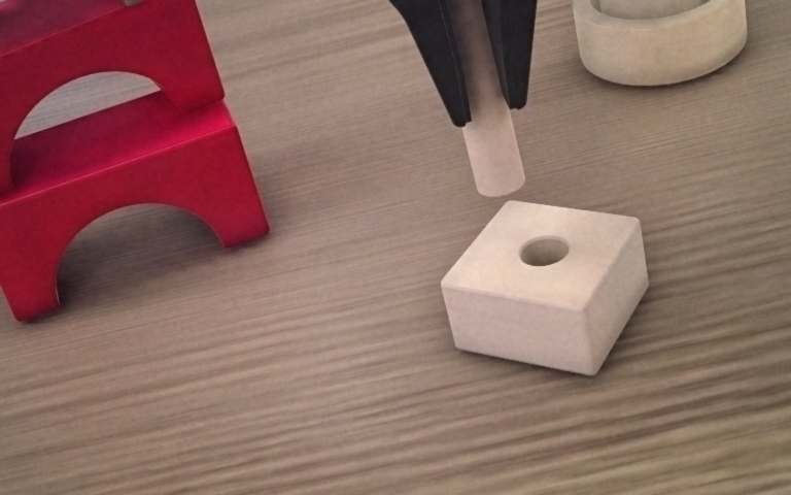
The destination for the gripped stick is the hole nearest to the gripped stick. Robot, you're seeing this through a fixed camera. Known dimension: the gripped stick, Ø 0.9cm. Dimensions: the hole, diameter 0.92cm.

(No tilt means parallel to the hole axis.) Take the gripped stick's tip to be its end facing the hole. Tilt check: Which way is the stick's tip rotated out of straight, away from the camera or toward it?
The tip is rotated 6° toward the camera.

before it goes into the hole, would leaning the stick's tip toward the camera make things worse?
yes

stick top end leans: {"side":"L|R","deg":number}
{"side":"L","deg":2}

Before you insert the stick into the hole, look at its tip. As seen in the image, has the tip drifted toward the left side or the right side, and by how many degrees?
The right side, 2 degrees

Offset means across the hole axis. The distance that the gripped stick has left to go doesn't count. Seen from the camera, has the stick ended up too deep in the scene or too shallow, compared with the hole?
Too shallow

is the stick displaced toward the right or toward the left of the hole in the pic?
toward the left
